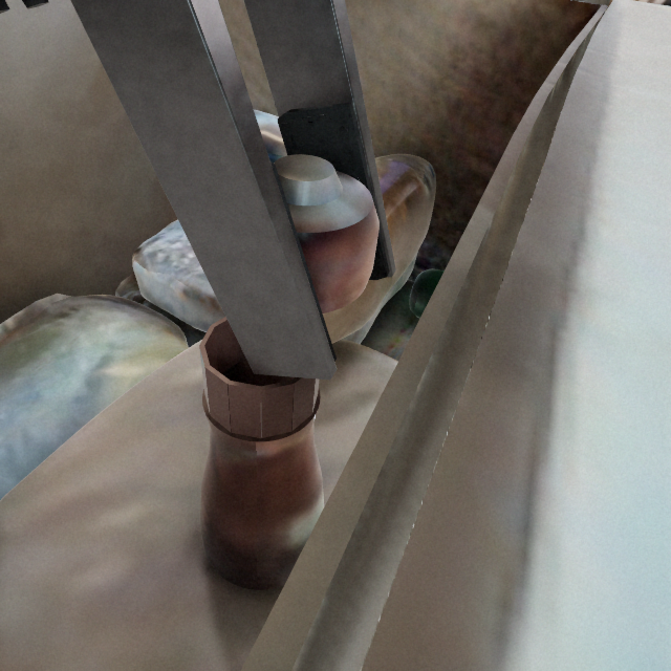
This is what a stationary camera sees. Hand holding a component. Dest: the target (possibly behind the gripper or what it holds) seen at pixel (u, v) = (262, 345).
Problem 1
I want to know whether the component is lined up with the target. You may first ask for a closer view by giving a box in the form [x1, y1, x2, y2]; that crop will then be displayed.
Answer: [110, 100, 450, 440]
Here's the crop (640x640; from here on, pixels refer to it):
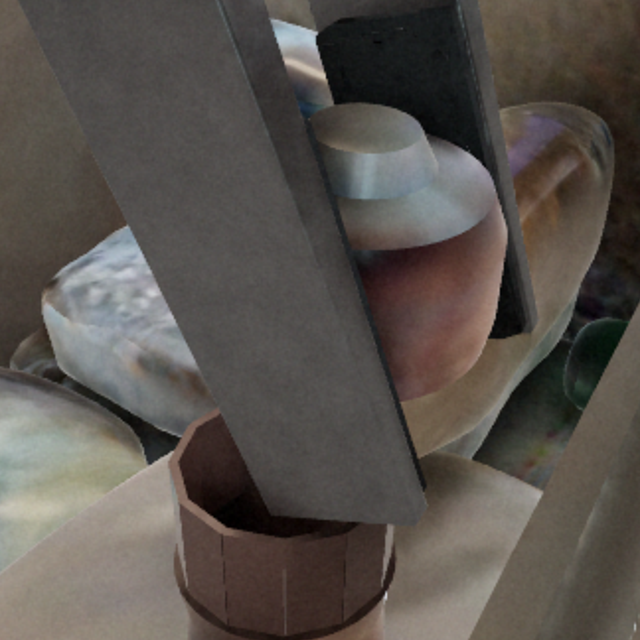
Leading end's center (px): [357, 322]
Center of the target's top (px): [286, 461]
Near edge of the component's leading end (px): [359, 406]
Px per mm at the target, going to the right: 6.6
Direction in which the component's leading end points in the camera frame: [-0.08, 0.74, 0.67]
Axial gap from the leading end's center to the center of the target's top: 18.7 mm
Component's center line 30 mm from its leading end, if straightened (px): [367, 128]
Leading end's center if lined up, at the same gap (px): [285, 362]
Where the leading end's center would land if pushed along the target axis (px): [352, 418]
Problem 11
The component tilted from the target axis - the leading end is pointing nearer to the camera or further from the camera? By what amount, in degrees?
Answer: Further, 1 degree
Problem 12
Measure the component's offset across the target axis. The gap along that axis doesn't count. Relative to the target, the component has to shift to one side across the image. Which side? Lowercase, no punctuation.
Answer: left
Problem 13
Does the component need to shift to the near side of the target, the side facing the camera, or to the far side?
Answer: near
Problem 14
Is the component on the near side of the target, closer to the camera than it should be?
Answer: No
